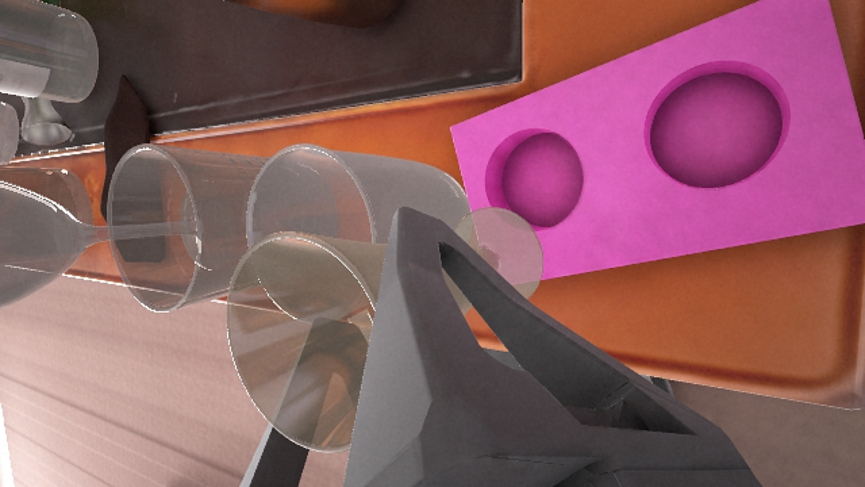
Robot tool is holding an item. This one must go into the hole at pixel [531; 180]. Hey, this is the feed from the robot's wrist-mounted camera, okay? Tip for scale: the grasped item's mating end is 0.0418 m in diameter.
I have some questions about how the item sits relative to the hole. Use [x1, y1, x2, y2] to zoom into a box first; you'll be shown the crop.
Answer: [220, 30, 660, 470]
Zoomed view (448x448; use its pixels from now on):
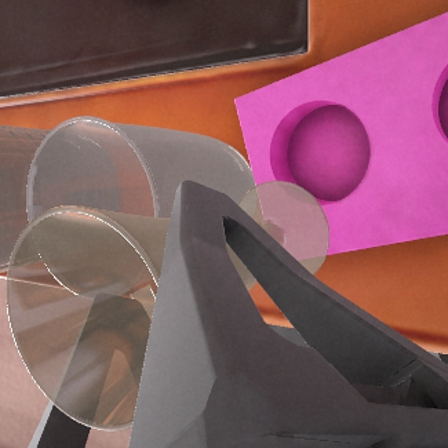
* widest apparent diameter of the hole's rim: 105 px
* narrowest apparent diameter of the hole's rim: 100 px
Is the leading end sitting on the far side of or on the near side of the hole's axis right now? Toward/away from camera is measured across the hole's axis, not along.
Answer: far side
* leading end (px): (279, 233)
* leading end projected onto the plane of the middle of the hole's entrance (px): (296, 226)
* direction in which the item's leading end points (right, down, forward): [0.52, -0.12, 0.85]
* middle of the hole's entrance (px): (317, 153)
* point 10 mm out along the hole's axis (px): (308, 153)
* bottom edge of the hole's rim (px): (327, 204)
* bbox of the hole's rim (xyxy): [269, 100, 370, 205]
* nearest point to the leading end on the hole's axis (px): (300, 153)
